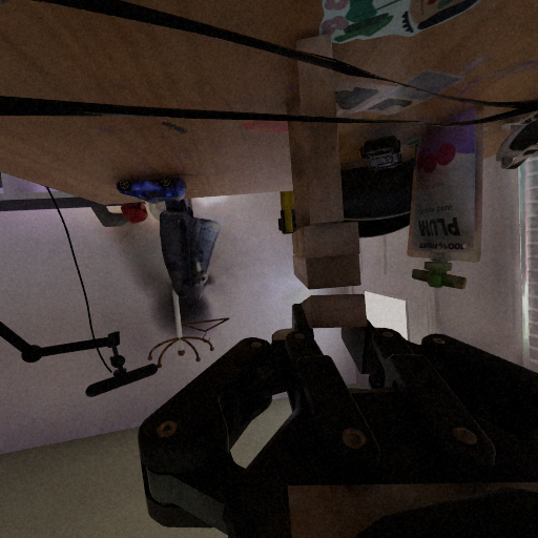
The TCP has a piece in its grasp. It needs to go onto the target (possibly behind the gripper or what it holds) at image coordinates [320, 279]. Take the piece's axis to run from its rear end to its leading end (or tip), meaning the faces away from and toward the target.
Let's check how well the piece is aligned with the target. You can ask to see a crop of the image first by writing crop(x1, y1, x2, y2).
crop(260, 230, 400, 370)
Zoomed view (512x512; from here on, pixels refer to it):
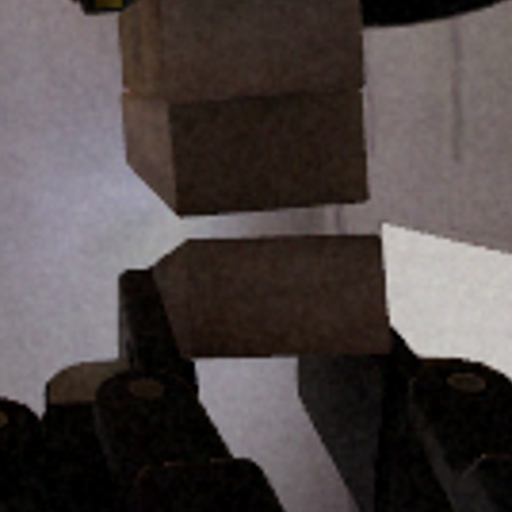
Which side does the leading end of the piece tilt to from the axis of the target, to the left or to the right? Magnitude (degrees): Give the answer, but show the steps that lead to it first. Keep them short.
Leading end at [226, 262]
10 mm back along its center line: [230, 326]
If it were straight, that would be at [231, 324]
The difference has a component of 0.6 px to the left
At about 6.46 px/mm, that's 0.6 / 6.46 = 0.1 mm
Its rear end leans asin(0.1 / 10) = 1° that way, so its leading end points to the right
Final answer: right, 1 deg
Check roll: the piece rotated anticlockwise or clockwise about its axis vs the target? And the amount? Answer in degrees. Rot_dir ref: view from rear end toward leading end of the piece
clockwise, 1 deg
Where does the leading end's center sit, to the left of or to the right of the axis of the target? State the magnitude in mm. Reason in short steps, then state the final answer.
Leading end at [226, 262], target at [221, 180]
Gap along the axis ≈ 12.2 mm
Pushed straight on, it lands at [220, 185]
Its miss has a component of 1.1 px to the left
Scale that way ≈ 6.36 px/mm
Offset = 1.1 / 6.36 = 0.2 mm
Final answer: left, 0.2 mm
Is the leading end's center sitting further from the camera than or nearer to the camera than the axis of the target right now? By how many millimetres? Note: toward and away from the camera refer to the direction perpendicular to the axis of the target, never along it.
Can't tell exactly from this view: probably between 25.0 mm nearer and 3.0 mm nearer. A closer look or another angle would help.
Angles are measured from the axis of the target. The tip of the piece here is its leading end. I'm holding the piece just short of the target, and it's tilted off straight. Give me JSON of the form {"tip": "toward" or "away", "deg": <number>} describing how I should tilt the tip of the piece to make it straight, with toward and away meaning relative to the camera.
{"tip": "toward", "deg": 16}
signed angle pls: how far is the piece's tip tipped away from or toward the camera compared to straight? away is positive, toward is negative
+16°
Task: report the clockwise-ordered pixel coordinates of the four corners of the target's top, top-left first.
[123, 165], [252, 153], [375, 204], [174, 221]
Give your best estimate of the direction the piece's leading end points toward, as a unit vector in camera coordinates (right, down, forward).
[-0.03, -0.98, 0.20]
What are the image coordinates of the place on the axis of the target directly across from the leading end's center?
[227, 254]
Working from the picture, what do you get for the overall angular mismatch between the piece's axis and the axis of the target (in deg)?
16 deg
